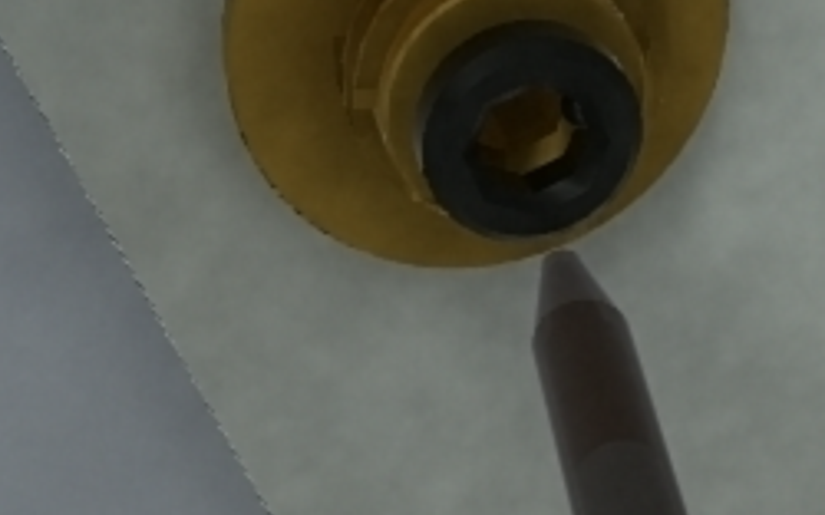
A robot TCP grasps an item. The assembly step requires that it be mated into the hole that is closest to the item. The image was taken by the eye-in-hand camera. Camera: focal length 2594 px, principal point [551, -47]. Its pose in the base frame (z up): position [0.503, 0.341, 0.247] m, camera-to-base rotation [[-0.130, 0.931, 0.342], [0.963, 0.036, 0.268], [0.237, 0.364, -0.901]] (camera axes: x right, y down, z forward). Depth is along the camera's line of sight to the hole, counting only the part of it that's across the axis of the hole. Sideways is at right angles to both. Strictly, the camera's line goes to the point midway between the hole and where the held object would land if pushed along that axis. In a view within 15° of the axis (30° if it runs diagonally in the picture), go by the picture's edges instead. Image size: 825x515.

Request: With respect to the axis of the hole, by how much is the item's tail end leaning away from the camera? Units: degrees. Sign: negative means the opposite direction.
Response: 1
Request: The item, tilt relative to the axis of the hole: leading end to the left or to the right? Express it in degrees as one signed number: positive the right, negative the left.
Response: 6
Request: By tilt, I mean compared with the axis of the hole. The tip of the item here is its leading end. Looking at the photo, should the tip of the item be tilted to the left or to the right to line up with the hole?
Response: To the left.
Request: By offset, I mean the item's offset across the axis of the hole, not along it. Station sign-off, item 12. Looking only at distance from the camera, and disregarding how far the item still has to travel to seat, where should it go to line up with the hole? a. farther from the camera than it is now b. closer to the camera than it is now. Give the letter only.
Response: b
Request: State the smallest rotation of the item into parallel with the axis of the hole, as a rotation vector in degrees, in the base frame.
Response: [-5, -4, 0]
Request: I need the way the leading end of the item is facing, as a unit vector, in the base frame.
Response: [-0.07, 0.09, -0.99]
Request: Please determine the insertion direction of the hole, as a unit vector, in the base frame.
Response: [0.00, 0.00, -1.00]
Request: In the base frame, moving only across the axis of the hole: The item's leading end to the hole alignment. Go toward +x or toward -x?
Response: -x
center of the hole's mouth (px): [536, 147]
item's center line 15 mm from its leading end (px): [590, 373]
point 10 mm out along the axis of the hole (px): [567, 204]
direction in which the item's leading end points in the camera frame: [-0.14, -0.42, 0.90]
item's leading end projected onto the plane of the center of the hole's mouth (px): [552, 250]
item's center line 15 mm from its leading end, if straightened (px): [609, 361]
